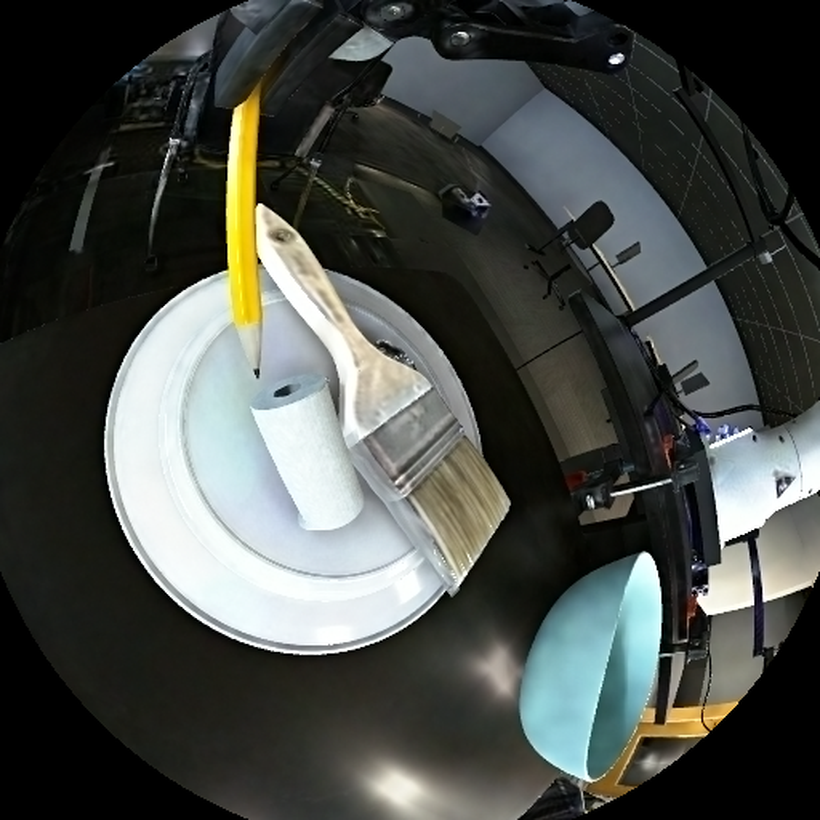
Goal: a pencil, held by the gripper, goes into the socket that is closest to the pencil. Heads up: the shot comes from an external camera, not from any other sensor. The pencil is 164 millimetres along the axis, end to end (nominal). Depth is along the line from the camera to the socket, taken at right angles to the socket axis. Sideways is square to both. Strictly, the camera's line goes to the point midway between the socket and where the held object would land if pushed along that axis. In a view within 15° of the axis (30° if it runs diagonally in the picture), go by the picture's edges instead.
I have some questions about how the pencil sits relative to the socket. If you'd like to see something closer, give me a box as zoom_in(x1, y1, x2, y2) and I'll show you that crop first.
zoom_in(150, 260, 340, 450)
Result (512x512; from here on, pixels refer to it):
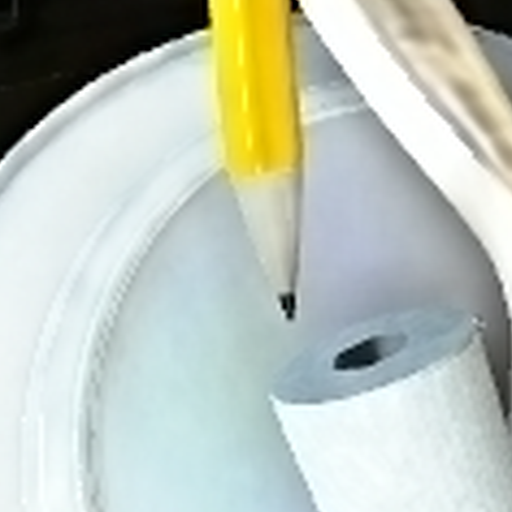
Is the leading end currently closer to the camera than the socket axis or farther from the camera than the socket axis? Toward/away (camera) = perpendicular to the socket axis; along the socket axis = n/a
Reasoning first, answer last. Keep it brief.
Leading end at (291, 320), socket at (370, 351)
Gap along the axis ≈ 6.3 mm
Pushed straight in, it lands at (313, 380)
Its miss has a component of 7.1 px closer to the camera
Scale that way ≈ 3.3 px/mm
Offset = 7.1 / 3.3 = 2.2 mm
Answer: closer
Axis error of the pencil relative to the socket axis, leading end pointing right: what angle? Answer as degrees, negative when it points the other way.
-9
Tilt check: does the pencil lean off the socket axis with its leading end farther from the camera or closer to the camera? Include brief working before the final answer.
If it were straight, the pencil would be seen about 76° from end-on
It's seen about 80° from end-on
Its tail end leans 80 - 76 = 4° farther from the camera, so its leading end points closer to the camera
Answer: closer
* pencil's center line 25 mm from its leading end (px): (254, 48)
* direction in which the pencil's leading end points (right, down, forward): [0.07, 0.94, 0.34]
